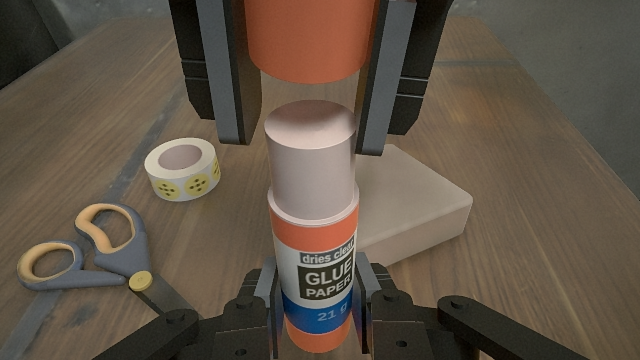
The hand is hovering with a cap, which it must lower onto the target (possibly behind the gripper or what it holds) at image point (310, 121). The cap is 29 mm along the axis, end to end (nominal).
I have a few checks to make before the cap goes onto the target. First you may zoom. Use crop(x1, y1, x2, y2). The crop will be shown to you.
crop(210, 0, 420, 210)
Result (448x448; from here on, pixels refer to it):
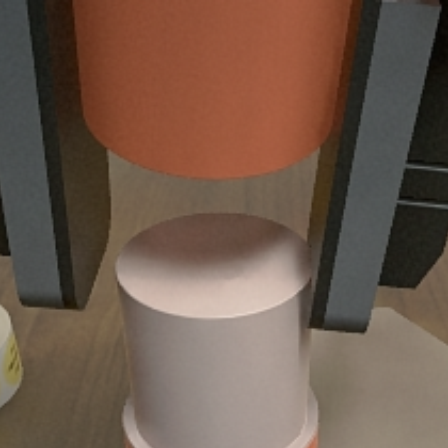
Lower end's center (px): (208,107)
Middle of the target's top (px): (215,259)
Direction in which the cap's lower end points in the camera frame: [-0.05, 0.65, 0.75]
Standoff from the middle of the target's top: 17.2 mm
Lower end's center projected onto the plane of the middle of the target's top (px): (214,245)
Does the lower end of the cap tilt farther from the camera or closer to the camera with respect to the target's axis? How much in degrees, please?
9° farther
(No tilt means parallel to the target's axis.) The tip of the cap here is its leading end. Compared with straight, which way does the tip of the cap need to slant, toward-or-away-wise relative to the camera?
Toward the camera
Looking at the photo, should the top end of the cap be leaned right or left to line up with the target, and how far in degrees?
Left, 4°
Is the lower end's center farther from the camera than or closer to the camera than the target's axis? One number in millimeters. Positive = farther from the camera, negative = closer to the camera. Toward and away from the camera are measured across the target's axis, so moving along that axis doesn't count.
3.1
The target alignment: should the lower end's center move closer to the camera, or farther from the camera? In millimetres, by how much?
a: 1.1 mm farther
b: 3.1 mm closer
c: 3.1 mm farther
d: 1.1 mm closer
b
